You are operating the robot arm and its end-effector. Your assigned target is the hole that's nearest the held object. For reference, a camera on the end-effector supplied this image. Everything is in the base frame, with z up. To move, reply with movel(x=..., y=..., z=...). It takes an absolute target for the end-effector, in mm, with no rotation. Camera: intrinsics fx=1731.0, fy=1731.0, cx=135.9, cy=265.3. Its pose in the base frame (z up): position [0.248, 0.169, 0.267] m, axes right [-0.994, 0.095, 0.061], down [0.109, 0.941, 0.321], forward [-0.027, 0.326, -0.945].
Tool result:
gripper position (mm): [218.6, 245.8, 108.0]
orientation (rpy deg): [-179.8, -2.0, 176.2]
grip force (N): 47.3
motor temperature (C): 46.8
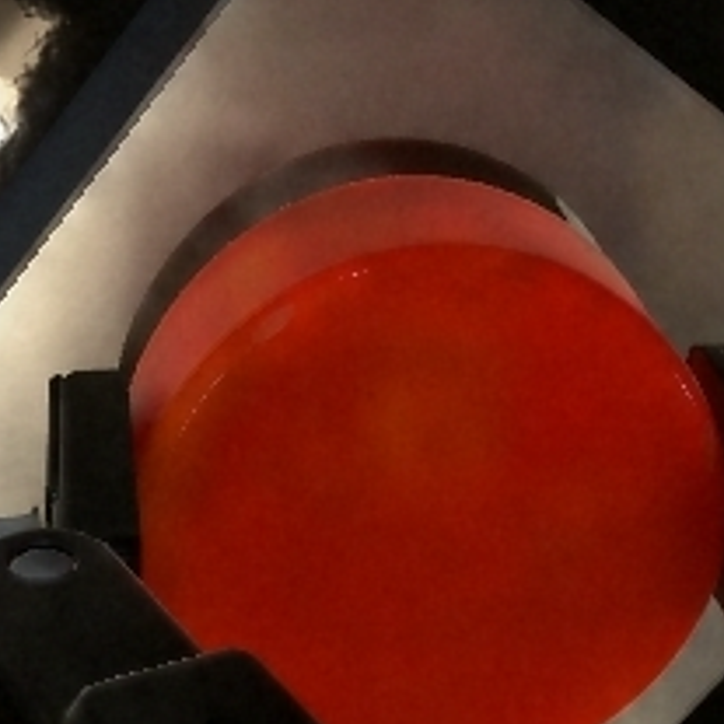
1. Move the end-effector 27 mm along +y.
movel(x=218.6, y=272.8, z=108.0)
